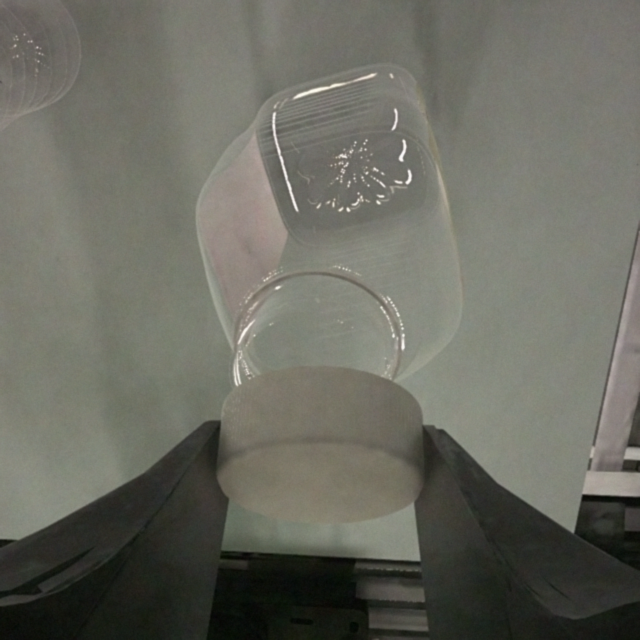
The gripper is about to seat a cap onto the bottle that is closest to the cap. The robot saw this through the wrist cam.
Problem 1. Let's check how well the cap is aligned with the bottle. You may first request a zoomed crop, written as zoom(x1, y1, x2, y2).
zoom(190, 270, 530, 610)
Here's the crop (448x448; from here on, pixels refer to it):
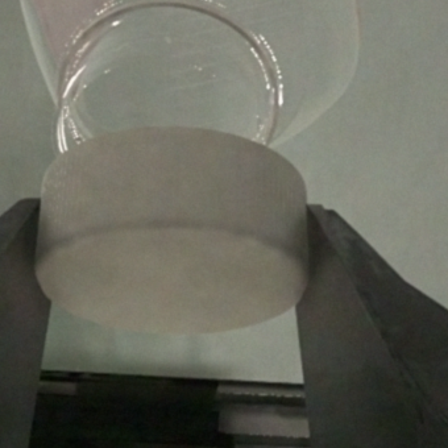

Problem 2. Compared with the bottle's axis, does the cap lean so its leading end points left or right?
Left

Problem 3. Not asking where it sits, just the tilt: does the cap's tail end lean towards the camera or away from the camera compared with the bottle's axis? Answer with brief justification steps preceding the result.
Leading end at (174, 195)
10 mm back along its center line: (172, 252)
If it were straight, that would be at (169, 234)
The difference has a component of 22.3 px away from the camera
At about 5.13 px/mm, that's 22.3 / 5.13 = 4.3 mm
Its tail end leans asin(4.3 / 10) = 25° that way, so its leading end points towards the camera
Final answer: Away

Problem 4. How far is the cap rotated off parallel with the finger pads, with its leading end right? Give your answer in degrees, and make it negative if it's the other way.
0

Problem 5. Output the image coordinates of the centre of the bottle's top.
(159, 147)

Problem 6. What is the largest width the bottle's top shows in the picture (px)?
209

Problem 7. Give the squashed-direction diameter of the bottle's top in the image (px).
175

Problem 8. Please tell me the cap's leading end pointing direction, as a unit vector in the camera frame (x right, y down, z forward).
[0.03, -0.81, 0.59]

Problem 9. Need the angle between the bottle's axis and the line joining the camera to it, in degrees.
33

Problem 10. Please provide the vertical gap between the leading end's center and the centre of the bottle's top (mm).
13.7

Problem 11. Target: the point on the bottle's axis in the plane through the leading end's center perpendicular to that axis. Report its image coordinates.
(151, 193)

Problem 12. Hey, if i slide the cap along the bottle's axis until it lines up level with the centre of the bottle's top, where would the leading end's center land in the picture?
(180, 150)
